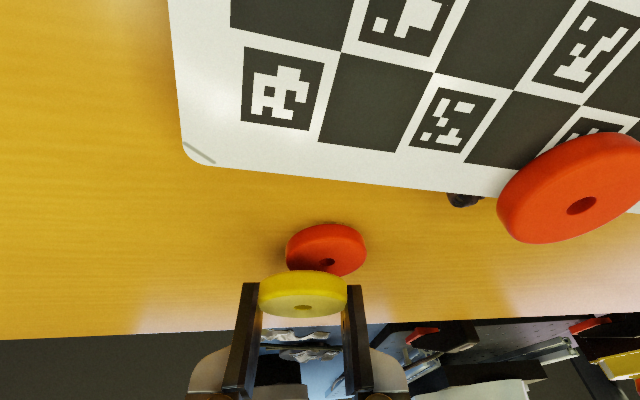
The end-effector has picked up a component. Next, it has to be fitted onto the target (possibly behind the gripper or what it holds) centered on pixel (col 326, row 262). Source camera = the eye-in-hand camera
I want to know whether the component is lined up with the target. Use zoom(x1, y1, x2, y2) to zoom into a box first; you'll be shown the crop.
zoom(160, 140, 400, 380)
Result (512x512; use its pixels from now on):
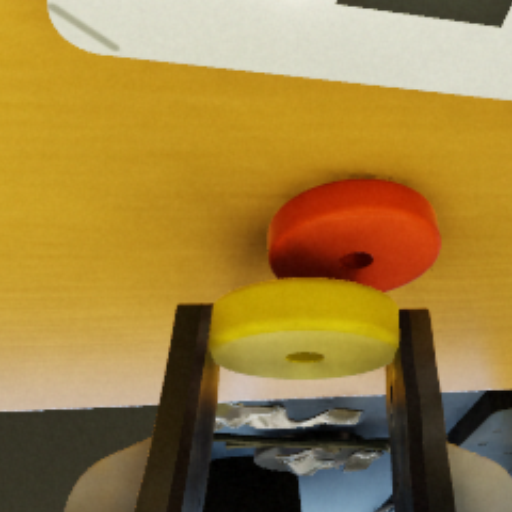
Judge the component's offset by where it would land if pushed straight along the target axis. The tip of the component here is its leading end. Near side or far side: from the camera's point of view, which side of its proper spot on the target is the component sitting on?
Near side
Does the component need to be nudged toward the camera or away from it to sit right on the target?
Away from it
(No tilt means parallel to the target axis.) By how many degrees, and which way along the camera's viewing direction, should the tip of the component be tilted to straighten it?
6° away from the camera
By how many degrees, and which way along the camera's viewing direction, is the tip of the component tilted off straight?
6° toward the camera
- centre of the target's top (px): (356, 261)
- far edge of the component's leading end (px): (311, 338)
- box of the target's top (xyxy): [269, 212, 441, 300]
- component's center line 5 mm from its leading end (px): (305, 335)
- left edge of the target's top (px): (269, 269)
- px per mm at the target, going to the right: 4.6
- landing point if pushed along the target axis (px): (302, 259)
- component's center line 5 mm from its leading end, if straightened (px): (306, 334)
